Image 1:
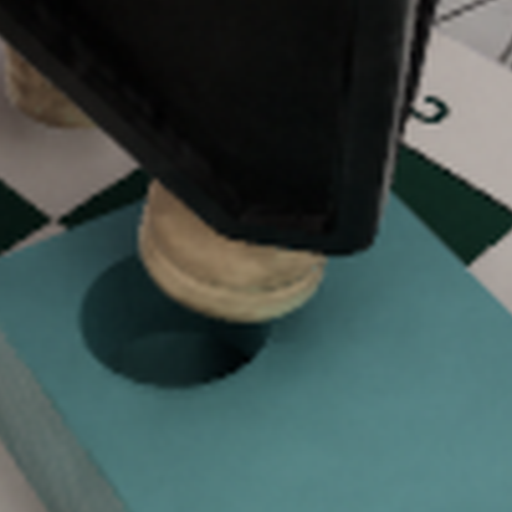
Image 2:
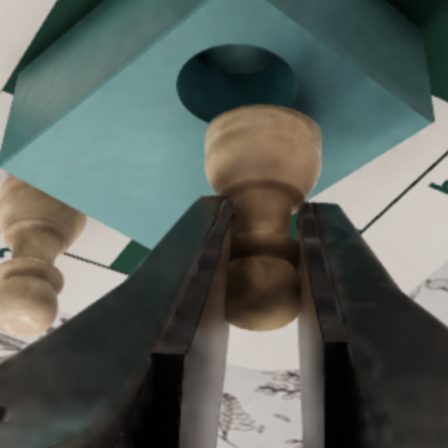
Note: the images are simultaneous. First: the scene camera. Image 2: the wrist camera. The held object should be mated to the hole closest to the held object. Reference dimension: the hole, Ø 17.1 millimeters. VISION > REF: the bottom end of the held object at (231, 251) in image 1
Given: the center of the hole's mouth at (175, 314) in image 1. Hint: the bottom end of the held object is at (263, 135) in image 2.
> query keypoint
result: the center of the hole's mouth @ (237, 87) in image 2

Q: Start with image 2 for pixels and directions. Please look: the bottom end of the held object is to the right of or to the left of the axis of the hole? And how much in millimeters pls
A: right, 4 mm

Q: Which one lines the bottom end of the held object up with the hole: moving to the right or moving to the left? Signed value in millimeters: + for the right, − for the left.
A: -4

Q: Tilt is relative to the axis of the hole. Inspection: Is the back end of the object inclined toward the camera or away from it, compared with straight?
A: The back end is inclined 10° away from the camera.

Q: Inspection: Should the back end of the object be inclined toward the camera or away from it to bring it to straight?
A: The back end should be inclined 10° toward the camera.

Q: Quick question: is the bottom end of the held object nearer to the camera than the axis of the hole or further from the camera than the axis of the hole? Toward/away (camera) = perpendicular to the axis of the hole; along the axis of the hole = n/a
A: further

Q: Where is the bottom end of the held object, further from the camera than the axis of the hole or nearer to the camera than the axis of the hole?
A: further

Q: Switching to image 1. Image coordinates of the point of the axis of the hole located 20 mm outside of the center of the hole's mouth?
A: (170, 142)

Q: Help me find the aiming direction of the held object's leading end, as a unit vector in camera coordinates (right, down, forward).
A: [-0.17, 0.68, 0.71]

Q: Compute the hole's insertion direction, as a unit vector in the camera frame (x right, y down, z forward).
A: [-0.01, 0.74, 0.68]

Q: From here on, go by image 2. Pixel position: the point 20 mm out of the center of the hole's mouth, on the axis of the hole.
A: (233, 199)

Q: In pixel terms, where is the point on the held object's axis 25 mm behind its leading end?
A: (259, 302)

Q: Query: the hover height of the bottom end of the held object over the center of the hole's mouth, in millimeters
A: 5 mm

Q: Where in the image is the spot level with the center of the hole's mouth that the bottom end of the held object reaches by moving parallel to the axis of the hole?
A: (263, 107)

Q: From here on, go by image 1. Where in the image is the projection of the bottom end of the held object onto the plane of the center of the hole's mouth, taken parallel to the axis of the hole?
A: (231, 293)

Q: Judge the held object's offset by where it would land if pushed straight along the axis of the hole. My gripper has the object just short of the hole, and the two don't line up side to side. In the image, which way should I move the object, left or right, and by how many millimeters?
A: Left, 5 mm

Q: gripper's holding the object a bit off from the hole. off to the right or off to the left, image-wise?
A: to the right
